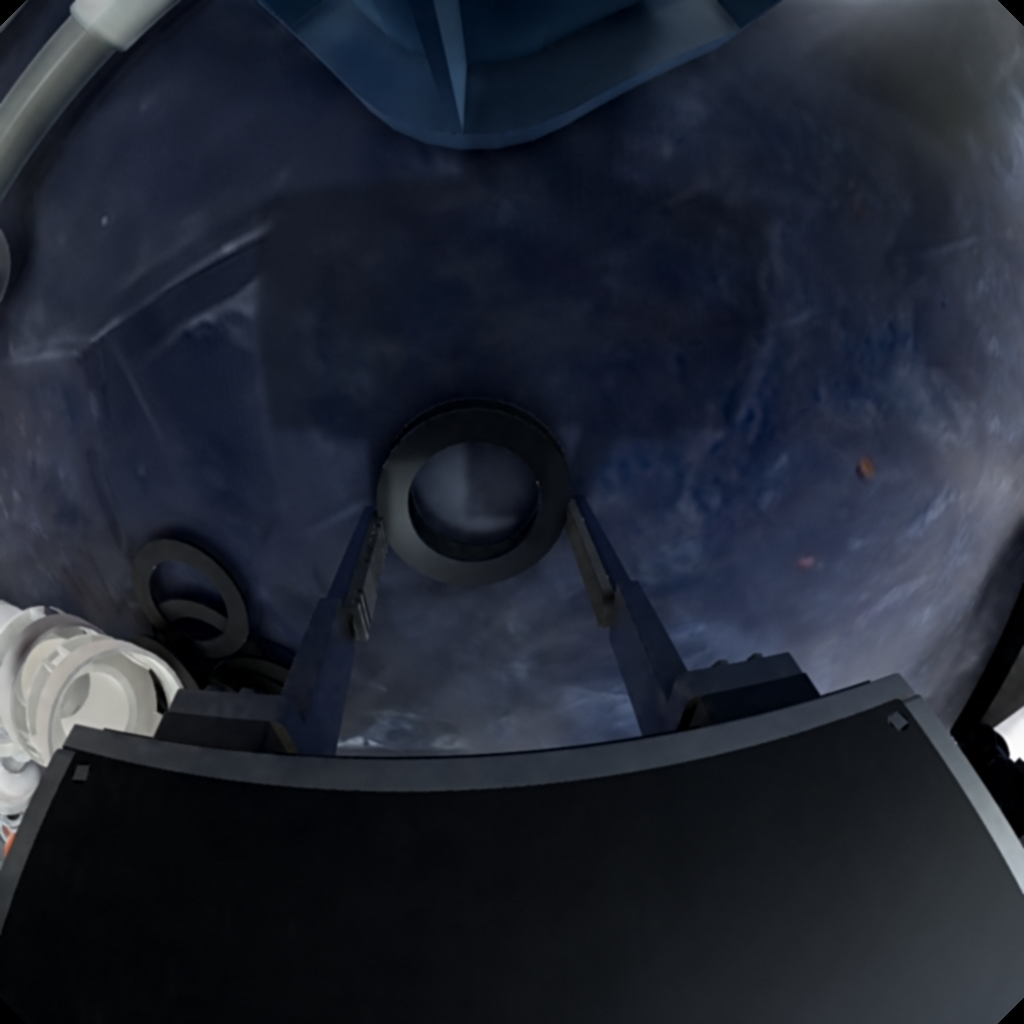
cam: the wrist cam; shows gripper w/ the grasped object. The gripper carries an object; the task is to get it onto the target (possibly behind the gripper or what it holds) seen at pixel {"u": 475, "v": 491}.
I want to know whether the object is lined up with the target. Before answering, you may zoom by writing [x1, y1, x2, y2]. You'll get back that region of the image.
[270, 340, 580, 650]
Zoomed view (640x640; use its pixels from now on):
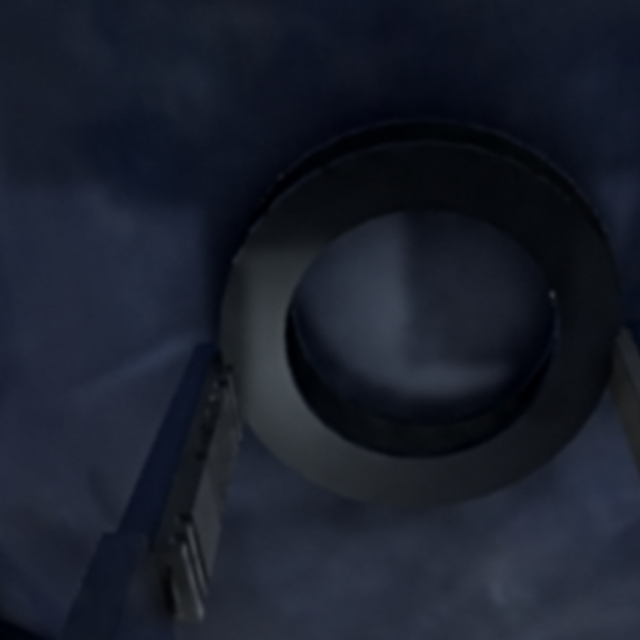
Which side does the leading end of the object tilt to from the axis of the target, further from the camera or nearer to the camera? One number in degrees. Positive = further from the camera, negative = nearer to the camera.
+1.3
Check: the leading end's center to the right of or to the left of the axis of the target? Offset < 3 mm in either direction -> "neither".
neither
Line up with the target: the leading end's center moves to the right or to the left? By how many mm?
Right, 0.2 mm
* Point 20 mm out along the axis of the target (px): (420, 371)
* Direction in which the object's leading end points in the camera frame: [-0.13, -0.45, 0.88]
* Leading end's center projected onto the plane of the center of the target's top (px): (422, 323)
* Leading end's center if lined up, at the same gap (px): (423, 325)
